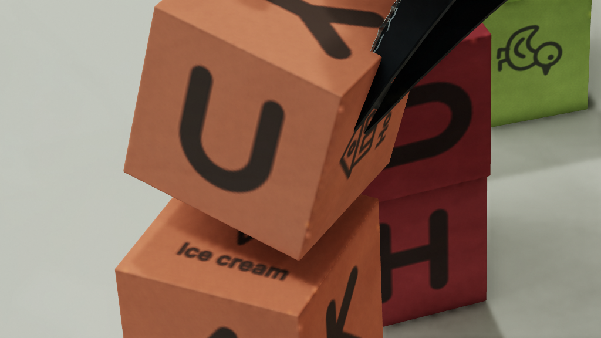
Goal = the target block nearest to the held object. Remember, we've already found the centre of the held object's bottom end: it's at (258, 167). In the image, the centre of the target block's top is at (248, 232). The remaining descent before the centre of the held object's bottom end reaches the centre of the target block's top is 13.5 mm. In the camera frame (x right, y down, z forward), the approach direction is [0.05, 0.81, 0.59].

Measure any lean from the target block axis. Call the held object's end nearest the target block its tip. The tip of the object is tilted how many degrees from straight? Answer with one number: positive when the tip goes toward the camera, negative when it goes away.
-3°
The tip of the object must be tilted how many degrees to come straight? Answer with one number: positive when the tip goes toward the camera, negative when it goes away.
+3°
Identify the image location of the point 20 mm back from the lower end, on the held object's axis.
(274, 103)
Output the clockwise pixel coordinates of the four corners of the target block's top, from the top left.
(203, 156), (380, 197), (299, 316), (112, 268)
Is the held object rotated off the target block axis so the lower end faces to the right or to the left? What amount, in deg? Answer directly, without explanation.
14° left
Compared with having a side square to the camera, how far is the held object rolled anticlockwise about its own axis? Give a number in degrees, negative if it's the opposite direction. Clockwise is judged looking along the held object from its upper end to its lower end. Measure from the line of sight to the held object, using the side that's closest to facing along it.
-21
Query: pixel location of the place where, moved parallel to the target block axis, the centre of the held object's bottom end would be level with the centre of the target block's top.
(261, 211)
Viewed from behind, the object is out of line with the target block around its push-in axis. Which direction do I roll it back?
Counterclockwise
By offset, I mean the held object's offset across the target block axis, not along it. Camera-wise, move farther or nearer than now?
Nearer
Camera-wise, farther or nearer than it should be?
Farther
